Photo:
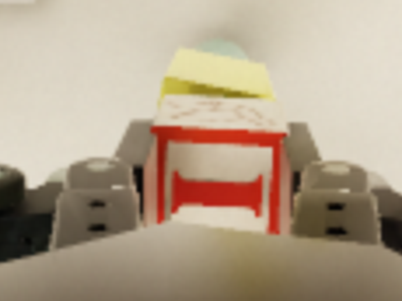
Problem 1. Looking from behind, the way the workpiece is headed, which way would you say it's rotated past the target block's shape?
Counterclockwise.
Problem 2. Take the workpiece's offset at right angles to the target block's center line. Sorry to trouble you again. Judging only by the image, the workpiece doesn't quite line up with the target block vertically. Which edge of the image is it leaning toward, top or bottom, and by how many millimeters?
Bottom, 2.2 mm
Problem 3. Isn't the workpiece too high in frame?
No
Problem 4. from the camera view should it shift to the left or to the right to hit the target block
to the left
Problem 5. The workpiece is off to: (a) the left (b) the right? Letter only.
b
